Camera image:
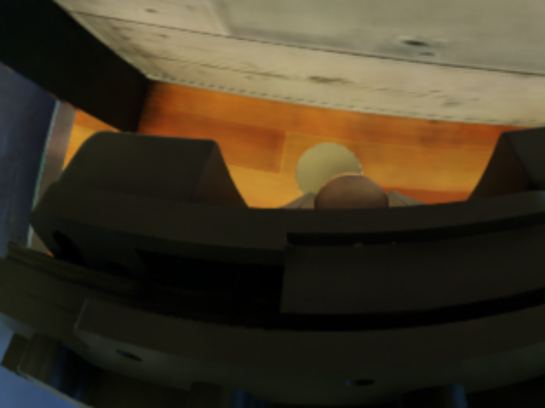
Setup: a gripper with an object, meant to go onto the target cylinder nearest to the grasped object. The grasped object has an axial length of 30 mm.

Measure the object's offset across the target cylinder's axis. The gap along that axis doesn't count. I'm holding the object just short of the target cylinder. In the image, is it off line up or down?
down
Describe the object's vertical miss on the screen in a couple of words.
Too far down
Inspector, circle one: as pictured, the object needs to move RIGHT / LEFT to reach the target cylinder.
Left
